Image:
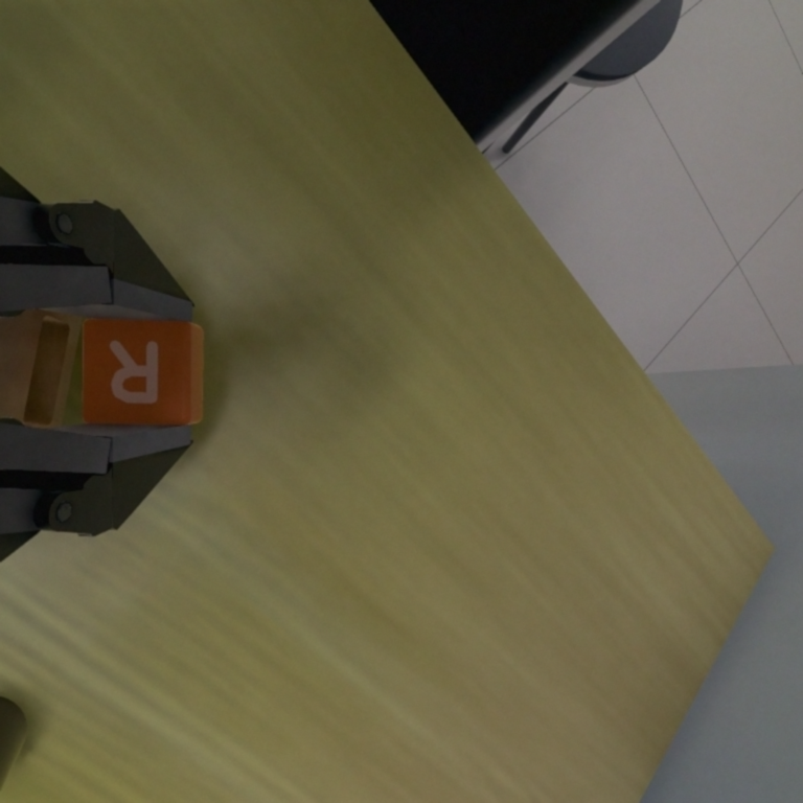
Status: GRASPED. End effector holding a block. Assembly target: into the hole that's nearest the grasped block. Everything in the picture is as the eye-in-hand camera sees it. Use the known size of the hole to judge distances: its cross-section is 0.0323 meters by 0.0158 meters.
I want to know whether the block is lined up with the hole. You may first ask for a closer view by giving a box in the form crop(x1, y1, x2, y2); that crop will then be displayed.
crop(0, 180, 250, 430)
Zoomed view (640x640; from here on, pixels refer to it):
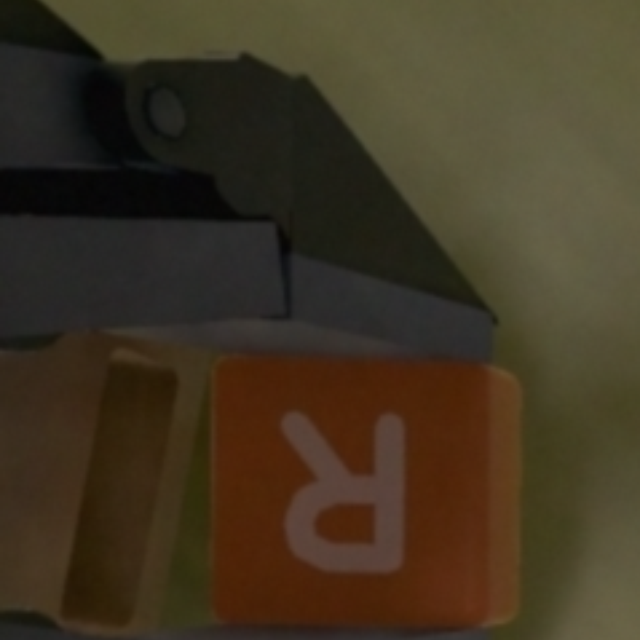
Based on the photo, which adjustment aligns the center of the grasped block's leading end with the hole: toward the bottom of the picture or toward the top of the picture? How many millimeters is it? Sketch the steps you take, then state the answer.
Leading end at (237,492), hole at (122,492)
Gap along the axis ≈ 12.8 mm
Pushed straight in, it lands at (123,474)
Its miss has a component of 17.4 px toward the top of the picture
Scale that way ≈ 8.52 px/mm
Offset = 17.4 / 8.52 = 2.0 mm
=> 2.0 mm down
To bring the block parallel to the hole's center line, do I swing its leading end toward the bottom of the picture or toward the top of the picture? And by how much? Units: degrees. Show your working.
Leading end at (237,492)
30 mm back along its center line: (495,496)
If it were straight, that would be at (497,531)
The difference has a component of 34.5 px toward the top of the picture
At about 8.3 px/mm, that's 34.5 / 8.3 = 4.2 mm
Its back end leans asin(4.2 / 30) = 8° that way, so its leading end points toward the bottom of the picture
=> 8° up
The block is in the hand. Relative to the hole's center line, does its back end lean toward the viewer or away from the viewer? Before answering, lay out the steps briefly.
If it were straight, the block would be seen about 66° from end-on
It's seen about 63° from end-on
Its back end leans 66 - 63 = 3° toward the viewer, so its leading end points away from the viewer
=> Toward
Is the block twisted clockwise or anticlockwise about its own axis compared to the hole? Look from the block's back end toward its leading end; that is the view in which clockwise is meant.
Anticlockwise
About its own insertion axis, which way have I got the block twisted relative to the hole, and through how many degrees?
Counterclockwise, through 4 degrees.
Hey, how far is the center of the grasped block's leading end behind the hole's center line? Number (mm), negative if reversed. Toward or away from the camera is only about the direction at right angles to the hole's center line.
-0.5
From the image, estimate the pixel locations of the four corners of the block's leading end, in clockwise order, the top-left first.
(204,353), (268,369), (267,618), (203,625)
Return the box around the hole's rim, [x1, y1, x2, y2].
[55, 343, 181, 628]
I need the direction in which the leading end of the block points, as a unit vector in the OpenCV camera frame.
[-1.00, -0.01, -0.06]
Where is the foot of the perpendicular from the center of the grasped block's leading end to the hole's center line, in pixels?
(236,509)
